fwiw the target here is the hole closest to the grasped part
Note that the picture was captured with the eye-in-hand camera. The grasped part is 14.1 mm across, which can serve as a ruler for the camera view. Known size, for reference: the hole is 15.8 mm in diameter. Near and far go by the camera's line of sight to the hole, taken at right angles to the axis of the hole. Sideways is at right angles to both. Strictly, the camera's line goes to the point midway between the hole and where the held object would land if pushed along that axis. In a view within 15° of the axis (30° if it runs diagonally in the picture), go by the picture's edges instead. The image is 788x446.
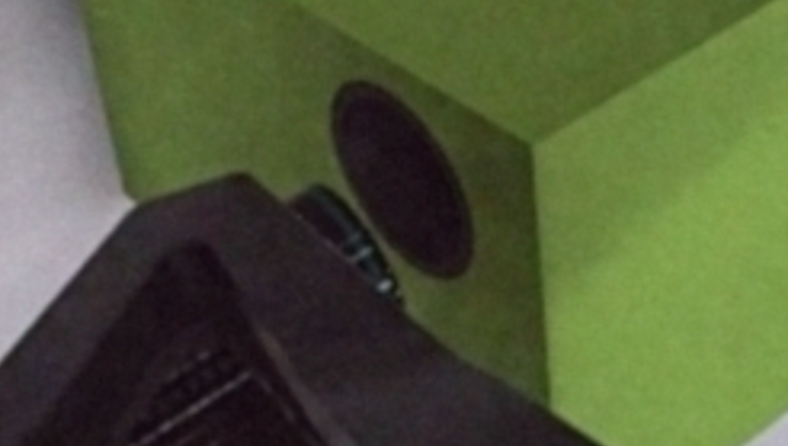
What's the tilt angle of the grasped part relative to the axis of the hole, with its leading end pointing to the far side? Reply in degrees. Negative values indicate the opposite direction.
-11
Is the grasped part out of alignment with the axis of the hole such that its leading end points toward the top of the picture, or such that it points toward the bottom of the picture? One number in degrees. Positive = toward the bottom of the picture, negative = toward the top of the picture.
-1
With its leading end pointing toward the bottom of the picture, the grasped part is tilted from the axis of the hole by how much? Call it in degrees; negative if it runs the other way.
-1
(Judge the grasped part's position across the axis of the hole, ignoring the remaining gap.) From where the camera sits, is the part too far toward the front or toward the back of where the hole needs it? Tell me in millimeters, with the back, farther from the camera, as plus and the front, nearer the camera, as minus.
+3.4 mm
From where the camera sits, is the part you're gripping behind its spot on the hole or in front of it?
Behind
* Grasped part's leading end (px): (362, 249)
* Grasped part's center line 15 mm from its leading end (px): (213, 344)
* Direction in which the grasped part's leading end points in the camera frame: [0.84, -0.48, 0.24]
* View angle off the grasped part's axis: 76 degrees
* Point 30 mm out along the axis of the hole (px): (100, 356)
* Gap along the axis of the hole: 4.7 mm
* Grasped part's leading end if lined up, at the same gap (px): (355, 205)
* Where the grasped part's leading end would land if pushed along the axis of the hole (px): (404, 223)
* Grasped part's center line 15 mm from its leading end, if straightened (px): (218, 336)
